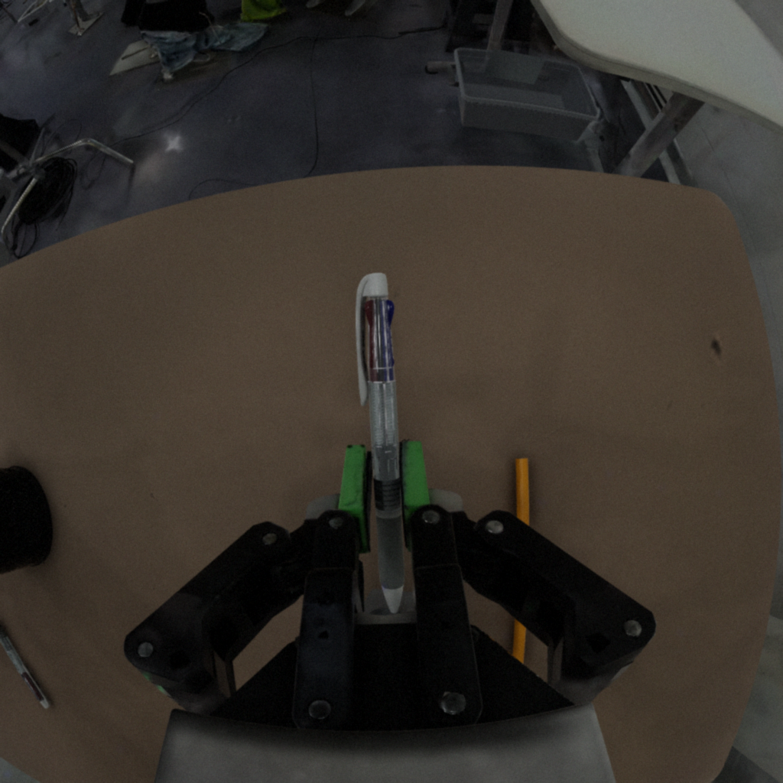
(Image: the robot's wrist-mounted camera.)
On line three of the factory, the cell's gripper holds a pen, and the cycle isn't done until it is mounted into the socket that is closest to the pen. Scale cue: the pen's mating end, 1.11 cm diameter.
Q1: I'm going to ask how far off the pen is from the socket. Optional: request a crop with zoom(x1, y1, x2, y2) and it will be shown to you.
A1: zoom(330, 550, 440, 660)
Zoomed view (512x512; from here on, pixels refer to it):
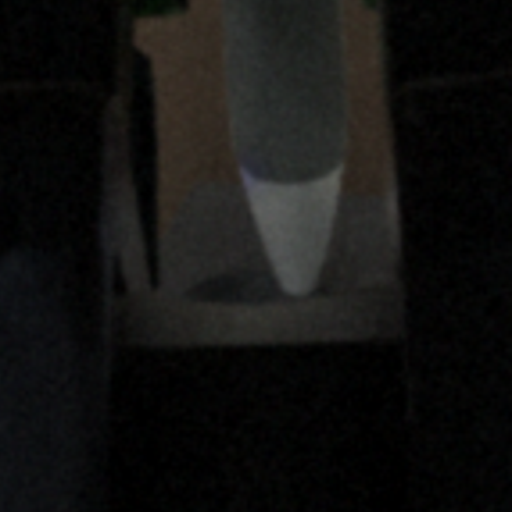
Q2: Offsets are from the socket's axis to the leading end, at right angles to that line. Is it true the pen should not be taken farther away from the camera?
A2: Yes
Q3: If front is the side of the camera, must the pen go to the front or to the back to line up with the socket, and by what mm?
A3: To the front, 4.2 mm.
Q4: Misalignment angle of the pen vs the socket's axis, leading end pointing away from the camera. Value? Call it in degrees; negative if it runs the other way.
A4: 1
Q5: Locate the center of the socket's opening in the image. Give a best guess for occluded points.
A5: (251, 317)
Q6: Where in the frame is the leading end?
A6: (298, 285)
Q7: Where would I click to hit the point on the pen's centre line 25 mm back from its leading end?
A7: (286, 76)
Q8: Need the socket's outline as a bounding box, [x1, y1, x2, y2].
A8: [167, 270, 335, 367]
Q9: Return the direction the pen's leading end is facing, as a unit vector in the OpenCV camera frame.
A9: [0.05, 0.99, 0.12]
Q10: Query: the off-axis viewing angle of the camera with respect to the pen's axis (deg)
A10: 52°
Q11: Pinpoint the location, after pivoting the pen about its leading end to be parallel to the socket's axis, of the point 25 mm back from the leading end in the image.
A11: (284, 73)
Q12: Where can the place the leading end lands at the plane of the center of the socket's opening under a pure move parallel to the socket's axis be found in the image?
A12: (298, 288)
